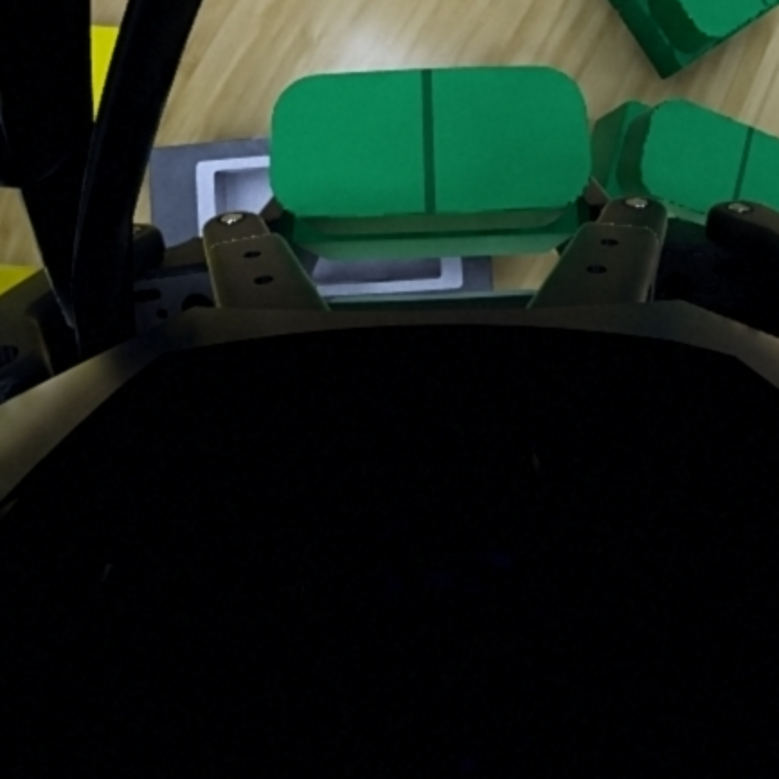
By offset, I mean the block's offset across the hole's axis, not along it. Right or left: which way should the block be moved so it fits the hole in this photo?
left
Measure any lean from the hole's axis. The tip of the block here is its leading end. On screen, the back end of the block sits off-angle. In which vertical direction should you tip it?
Down
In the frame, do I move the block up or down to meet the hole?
down
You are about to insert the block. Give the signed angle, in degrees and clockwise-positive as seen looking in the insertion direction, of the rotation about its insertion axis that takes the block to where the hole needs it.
-1.9°
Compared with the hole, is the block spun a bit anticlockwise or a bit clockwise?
clockwise
